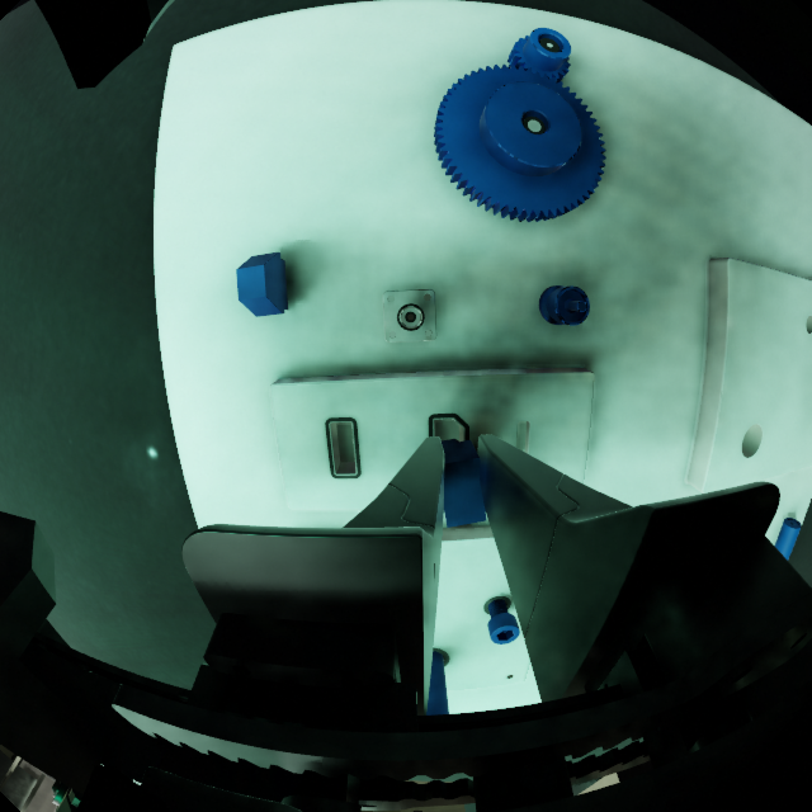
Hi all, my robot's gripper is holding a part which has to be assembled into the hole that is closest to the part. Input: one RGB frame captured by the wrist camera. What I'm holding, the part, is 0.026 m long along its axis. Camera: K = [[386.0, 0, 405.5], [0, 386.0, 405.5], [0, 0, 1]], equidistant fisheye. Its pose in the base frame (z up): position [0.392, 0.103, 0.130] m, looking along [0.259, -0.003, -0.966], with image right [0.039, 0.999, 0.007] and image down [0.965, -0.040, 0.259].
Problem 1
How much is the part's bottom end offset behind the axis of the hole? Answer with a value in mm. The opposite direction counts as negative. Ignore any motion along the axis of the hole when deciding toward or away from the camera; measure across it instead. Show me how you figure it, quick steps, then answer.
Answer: Leading end at [452, 461], hole at [449, 444]
Gap along the axis ≈ 0.8 mm
Pushed straight in, it lands at [452, 460]
Its miss has a component of 16.1 px away from the viewer
Scale that way ≈ 2.6 px/mm
Offset = 16.1 / 2.6 = 6.2 mm
So: 6.2

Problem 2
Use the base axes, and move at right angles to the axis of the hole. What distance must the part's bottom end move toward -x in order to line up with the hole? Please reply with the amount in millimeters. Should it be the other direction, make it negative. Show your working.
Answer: Move to the right ≈ 0.5 mm, along [-0.28, 0.96, 0.00]
Move away from the viewer ≈ -6.2 mm, along [0.96, 0.28, 0.00]
x: 0.5 × -0.28 + -6.2 × 0.96 = -6.1 mm
So: 6.1

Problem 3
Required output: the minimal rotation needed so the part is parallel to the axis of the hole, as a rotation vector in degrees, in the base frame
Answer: [0, 2, 0]

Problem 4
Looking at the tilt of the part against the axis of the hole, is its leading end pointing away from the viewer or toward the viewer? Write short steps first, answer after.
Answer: If it were straight, the part would be seen about 24° from end-on
It's seen about 23° from end-on
Its back end leans 24 - 23 = 1° toward the viewer, so its leading end points away from the viewer
So: away

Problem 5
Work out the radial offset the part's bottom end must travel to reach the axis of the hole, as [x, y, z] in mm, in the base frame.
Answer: [-6.1, -1.2, 0.0]
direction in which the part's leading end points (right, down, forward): [0.00, -0.23, 0.97]
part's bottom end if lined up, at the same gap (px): [449, 445]
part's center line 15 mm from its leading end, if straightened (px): [458, 479]
